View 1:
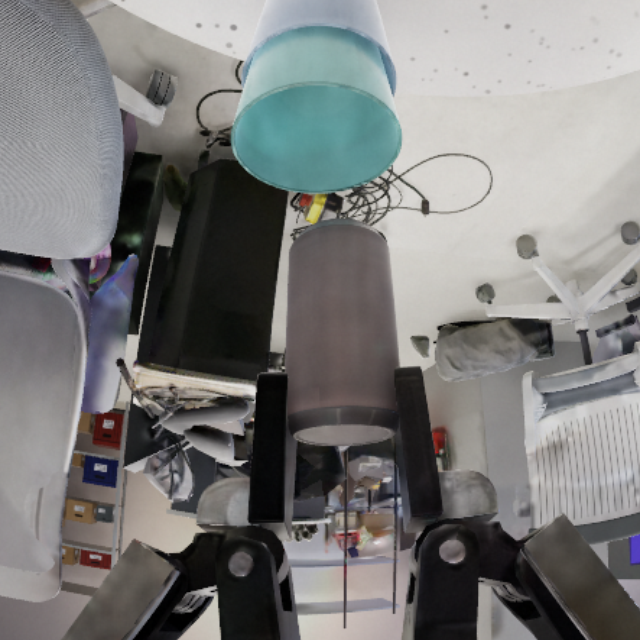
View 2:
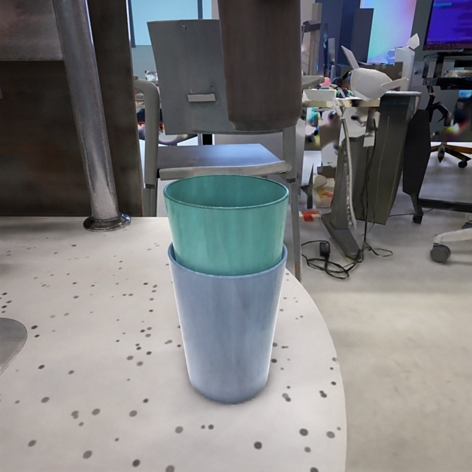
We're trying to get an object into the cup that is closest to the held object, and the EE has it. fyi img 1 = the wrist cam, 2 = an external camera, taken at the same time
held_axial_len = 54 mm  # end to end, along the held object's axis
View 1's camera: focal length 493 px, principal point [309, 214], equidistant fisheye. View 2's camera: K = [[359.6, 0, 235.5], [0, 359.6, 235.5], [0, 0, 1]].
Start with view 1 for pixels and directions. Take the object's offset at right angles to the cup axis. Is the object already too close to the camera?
No
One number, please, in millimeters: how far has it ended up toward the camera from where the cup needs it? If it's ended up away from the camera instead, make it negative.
-16.5 mm
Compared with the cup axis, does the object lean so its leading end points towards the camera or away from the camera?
away
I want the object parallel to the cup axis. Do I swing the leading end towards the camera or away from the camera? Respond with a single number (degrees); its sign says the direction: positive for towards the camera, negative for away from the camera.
+5
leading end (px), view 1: [338, 243]
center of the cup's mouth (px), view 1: [316, 145]
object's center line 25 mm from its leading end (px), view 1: [341, 325]
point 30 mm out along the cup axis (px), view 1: [315, 238]
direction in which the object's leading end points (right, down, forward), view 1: [0.01, -0.79, 0.62]
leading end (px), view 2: [265, 126]
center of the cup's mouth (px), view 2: [226, 189]
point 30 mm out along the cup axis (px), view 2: [225, 105]
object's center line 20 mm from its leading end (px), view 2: [262, 68]
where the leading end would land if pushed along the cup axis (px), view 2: [263, 182]
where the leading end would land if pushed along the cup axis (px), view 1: [337, 180]
